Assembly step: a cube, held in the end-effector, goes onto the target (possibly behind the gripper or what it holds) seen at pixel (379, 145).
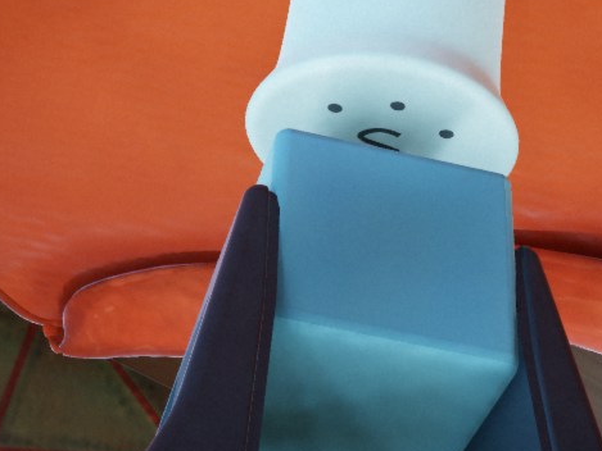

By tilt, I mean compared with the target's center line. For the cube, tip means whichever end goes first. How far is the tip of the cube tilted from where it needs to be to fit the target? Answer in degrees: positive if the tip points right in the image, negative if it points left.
-5°
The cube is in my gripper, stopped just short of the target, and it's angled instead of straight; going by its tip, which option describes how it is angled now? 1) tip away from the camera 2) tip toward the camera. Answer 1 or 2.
1
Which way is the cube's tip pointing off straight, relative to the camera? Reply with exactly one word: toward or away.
away
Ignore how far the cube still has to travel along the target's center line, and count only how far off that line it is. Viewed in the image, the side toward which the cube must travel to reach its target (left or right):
Right
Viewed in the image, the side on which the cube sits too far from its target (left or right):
Left
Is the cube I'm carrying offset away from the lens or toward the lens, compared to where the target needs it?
It's offset toward the lens.
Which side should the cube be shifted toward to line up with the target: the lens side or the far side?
the far side
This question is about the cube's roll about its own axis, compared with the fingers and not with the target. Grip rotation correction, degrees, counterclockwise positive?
-2°
